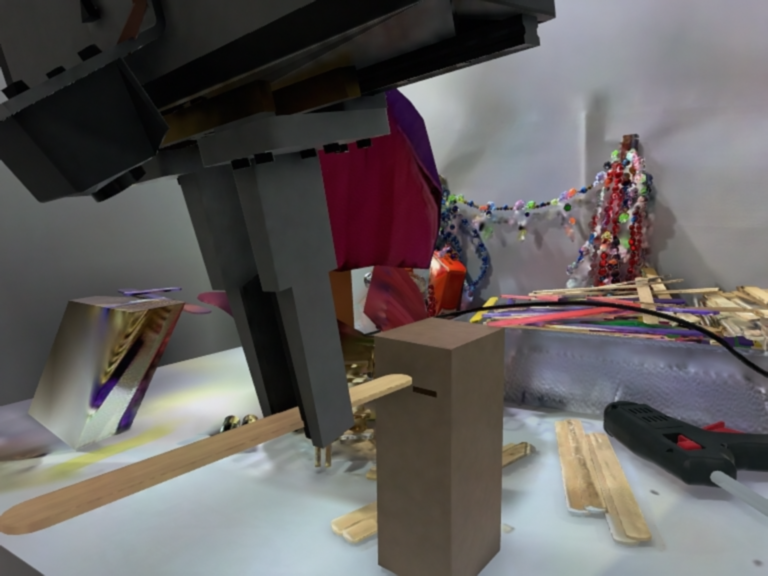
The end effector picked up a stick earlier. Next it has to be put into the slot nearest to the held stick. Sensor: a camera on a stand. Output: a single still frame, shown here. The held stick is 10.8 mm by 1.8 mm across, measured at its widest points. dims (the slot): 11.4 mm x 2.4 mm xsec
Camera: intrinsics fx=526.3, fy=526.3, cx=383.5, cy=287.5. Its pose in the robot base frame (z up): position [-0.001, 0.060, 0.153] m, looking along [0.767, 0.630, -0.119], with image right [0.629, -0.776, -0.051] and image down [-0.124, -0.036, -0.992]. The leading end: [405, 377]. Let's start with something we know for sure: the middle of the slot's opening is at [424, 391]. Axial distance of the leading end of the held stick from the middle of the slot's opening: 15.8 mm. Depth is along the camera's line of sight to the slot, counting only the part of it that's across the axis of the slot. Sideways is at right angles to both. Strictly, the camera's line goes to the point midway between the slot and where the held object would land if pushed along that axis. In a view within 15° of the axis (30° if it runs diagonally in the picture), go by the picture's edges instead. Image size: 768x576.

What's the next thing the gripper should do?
Move the stick 8 mm toward the bottom of the picture and 8 mm further from the camera. Then guide it straight in.
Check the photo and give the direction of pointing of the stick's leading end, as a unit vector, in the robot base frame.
[1.00, 0.01, -0.04]
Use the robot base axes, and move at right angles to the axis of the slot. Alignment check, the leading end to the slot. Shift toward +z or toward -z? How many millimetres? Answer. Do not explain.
-z, 11 mm
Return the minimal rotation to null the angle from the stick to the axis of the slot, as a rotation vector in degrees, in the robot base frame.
[0, -2, 0]
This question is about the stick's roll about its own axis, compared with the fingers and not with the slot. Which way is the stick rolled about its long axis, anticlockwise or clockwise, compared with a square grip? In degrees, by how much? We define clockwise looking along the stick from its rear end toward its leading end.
Clockwise, 3°
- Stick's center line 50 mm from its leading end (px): [303, 414]
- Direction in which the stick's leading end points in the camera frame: [0.63, -0.09, 0.77]
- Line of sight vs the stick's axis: 39°
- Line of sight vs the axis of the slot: 39°
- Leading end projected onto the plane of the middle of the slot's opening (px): [430, 366]
